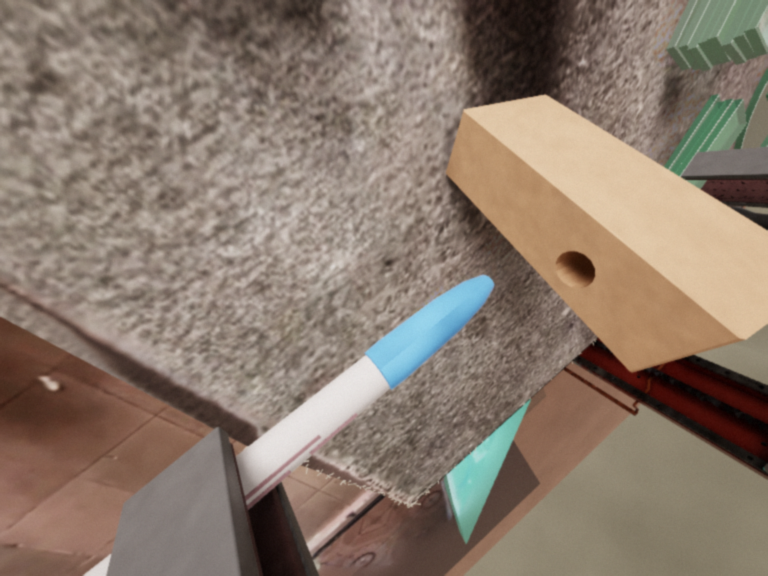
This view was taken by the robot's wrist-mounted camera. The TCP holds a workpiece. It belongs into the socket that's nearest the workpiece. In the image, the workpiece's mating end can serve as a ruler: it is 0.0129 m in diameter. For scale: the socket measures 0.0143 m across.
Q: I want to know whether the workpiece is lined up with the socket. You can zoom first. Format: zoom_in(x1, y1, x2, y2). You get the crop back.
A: zoom_in(320, 50, 670, 400)
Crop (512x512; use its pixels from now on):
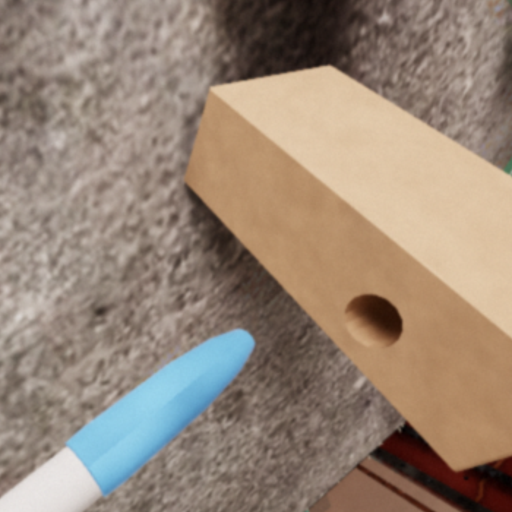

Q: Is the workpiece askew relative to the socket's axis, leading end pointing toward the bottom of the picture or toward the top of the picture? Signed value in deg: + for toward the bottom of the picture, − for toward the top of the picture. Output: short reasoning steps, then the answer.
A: Leading end at (247, 336)
50 mm back along its center line: (77, 475)
If it were straight, that would be at (47, 418)
The difference has a component of 63.8 px toward the bottom of the picture
At about 5.2 px/mm, that's 63.8 / 5.2 = 12.3 mm
Its tail end leans asin(12.3 / 50) = 14° that way, so its leading end points toward the top of the picture
So: -14

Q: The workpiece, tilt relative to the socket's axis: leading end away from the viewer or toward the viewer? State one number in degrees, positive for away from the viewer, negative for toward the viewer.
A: 0

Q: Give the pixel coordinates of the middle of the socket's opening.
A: (371, 321)

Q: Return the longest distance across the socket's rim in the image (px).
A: 62 px

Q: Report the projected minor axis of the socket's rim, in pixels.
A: 51 px

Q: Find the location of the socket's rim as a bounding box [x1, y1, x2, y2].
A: [344, 294, 402, 348]

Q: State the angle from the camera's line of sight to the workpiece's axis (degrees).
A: 54 degrees

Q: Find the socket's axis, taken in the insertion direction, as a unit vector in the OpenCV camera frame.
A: [0.90, -0.33, 0.27]

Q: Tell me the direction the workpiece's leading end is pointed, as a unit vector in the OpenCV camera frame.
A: [0.78, -0.55, 0.31]

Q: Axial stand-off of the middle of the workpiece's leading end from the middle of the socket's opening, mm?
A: 34.6 mm

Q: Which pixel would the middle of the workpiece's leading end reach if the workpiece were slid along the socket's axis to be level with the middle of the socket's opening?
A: (353, 293)

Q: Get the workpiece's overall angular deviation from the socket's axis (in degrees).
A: 14 degrees
